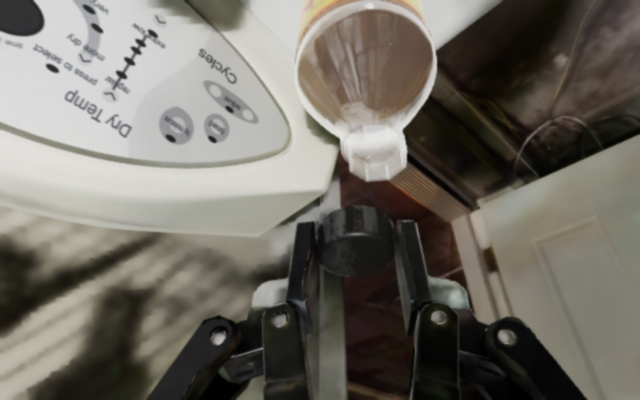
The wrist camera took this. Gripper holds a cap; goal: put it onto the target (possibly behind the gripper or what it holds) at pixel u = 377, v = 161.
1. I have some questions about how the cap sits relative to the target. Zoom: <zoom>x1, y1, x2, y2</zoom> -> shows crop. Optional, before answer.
<zoom>270, 100, 460, 290</zoom>
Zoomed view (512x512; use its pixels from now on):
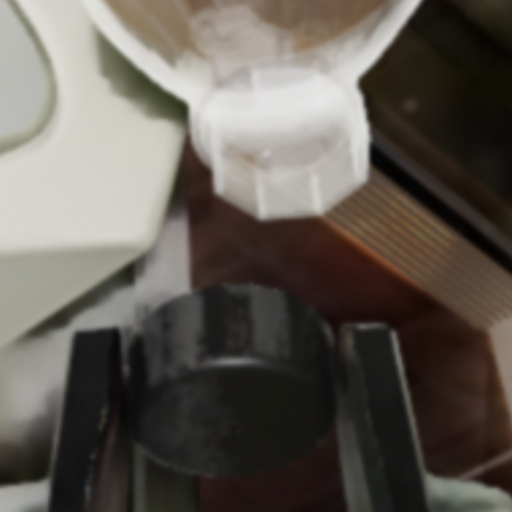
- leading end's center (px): [229, 349]
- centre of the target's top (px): [290, 166]
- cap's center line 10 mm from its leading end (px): [232, 406]
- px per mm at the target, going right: 6.7
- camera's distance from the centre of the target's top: 16.9 cm
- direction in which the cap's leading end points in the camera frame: [0.01, -0.75, 0.66]
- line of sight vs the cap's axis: 53°
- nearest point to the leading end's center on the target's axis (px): [305, 286]
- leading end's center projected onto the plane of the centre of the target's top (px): [221, 231]
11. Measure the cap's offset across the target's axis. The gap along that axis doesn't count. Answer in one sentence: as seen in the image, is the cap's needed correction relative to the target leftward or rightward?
Its needed correction is rightward.
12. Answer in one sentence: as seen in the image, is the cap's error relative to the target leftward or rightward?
Its error is leftward.
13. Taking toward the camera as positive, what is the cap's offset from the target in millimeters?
-13 mm
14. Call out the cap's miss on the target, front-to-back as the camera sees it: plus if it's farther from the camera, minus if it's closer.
+13 mm
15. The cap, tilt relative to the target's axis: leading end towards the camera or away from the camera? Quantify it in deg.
0°
